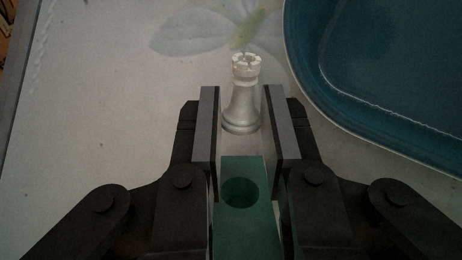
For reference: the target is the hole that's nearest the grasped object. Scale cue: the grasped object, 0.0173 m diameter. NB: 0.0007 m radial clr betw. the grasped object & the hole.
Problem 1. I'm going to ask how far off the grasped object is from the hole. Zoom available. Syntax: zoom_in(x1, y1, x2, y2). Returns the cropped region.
zoom_in(150, 20, 370, 240)
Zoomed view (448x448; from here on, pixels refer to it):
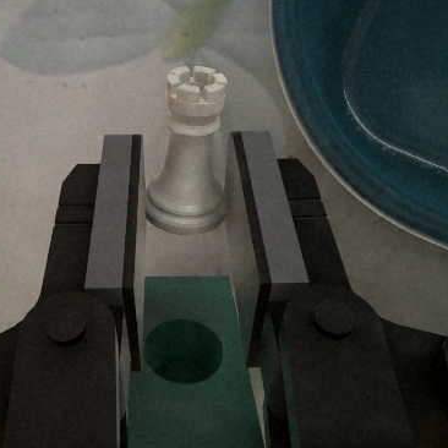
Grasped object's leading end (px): (183, 210)
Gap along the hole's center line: 34.9 mm
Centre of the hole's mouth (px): (183, 349)
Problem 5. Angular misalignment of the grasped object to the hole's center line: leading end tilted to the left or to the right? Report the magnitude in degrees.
Left, 0.8 degrees
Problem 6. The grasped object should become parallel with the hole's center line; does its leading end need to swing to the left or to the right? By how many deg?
Right, 0.8 degrees
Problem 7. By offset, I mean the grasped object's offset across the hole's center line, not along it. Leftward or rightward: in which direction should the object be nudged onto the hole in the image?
Rightward
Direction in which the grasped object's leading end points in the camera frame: [-0.06, 0.78, 0.63]
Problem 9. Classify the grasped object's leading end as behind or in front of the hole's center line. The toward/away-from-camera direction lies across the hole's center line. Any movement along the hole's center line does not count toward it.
Behind
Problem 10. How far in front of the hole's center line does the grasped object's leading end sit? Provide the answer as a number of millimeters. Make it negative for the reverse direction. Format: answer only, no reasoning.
-7.3
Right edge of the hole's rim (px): (223, 353)
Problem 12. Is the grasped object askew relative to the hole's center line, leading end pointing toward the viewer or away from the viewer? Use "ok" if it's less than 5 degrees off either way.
ok
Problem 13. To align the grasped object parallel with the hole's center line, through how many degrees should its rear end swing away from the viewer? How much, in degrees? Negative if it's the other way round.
+0.5
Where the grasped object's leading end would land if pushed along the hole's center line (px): (174, 324)
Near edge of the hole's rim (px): (180, 383)
